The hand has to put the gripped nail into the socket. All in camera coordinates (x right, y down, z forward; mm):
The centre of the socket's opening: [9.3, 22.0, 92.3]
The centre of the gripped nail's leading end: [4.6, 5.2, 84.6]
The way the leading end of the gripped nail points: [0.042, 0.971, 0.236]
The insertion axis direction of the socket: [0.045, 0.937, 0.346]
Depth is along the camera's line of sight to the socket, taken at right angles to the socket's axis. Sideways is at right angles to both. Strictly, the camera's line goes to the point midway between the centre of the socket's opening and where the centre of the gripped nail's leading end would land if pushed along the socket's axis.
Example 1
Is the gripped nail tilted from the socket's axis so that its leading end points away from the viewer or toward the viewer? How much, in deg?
Toward, 6.6°

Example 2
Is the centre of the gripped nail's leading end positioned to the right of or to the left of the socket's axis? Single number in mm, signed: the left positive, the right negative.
4

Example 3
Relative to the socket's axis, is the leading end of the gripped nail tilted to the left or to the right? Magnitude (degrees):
Right, 0.3°

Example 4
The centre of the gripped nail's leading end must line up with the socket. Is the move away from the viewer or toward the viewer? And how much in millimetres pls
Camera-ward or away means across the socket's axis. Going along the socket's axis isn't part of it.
Away, 2 mm
